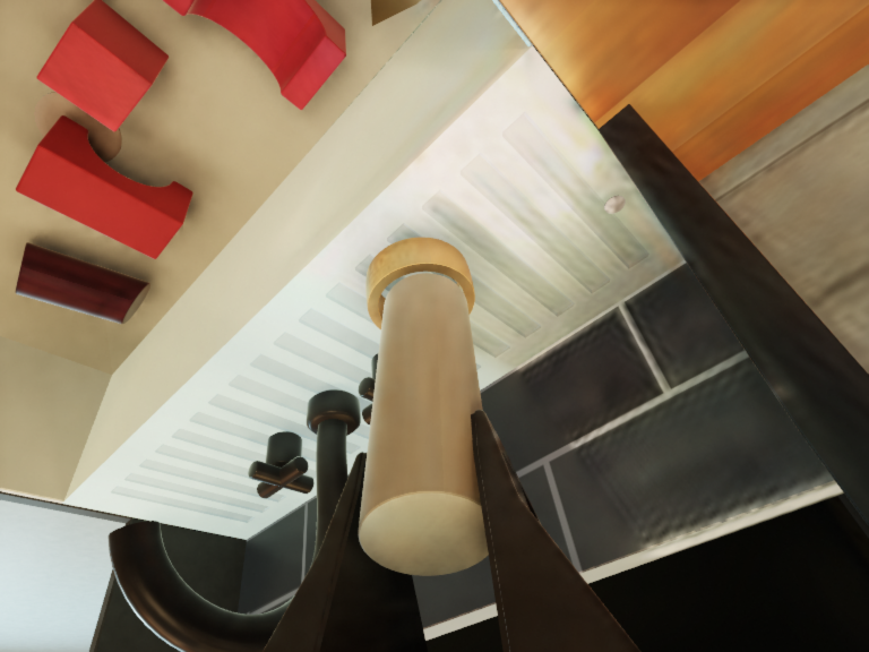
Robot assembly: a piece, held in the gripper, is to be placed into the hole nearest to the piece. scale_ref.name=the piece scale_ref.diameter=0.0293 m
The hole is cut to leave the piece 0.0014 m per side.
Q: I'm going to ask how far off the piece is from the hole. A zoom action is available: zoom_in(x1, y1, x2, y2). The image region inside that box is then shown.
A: zoom_in(180, 142, 690, 652)
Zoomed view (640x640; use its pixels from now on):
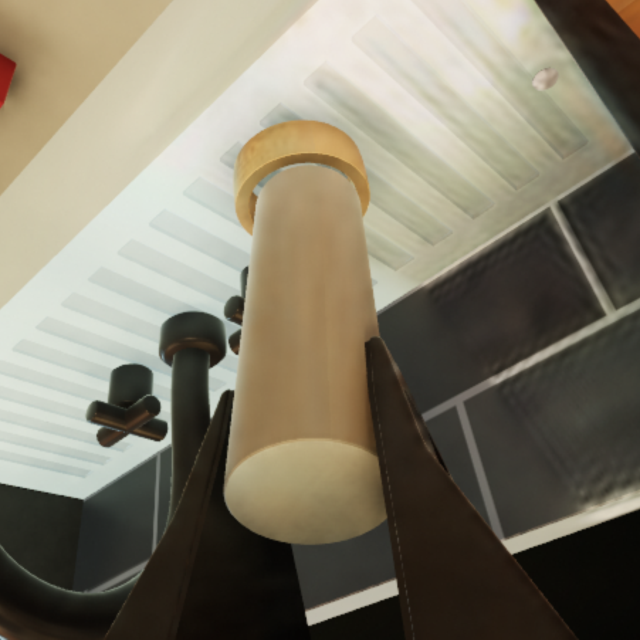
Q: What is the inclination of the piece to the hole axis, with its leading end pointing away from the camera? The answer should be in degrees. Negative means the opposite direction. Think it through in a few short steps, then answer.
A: If it were straight, the piece would be seen about 46° from end-on
It's seen about 32° from end-on
Its rear end leans 46 - 32 = 14° closer to the camera, so its leading end points farther from the camera
So: 14
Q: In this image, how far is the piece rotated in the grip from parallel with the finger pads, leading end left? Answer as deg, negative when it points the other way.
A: 0
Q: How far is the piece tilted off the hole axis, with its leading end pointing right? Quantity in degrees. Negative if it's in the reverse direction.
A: 5
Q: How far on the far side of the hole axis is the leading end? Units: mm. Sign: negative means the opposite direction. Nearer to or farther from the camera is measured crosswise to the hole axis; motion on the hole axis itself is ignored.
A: -7.6
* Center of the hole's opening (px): [303, 204]
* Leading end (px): [308, 210]
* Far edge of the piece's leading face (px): [314, 252]
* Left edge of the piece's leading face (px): [256, 216]
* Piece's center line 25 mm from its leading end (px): [309, 264]
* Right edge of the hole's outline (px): [357, 196]
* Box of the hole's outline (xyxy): [249, 163, 357, 241]
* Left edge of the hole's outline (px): [249, 213]
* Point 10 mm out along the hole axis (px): [307, 229]
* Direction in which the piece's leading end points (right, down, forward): [-0.02, -0.56, 0.83]
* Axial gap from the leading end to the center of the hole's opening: 10.2 mm
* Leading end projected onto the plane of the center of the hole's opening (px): [304, 185]
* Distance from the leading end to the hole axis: 7.7 mm
